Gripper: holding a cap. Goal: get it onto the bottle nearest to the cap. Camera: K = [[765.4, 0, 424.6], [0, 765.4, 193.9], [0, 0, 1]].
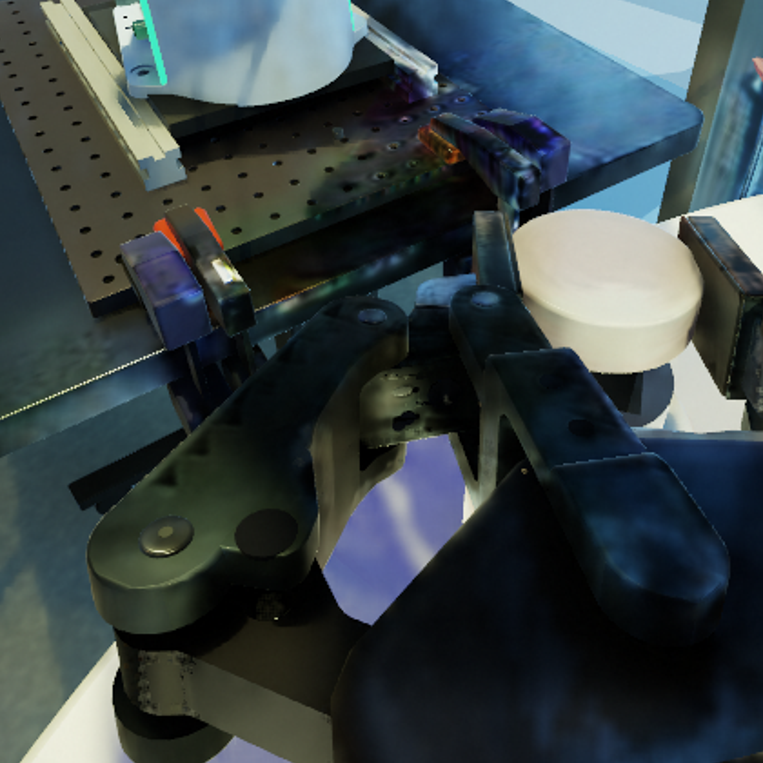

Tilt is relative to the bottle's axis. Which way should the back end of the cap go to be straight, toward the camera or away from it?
Toward the camera, by 6°.
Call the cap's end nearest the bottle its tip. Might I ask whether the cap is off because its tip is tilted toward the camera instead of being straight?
Yes
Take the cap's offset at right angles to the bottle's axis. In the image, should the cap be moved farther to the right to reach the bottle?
Yes
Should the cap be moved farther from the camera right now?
Yes
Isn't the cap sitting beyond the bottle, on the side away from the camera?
No
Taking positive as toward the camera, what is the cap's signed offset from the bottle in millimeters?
+4 mm
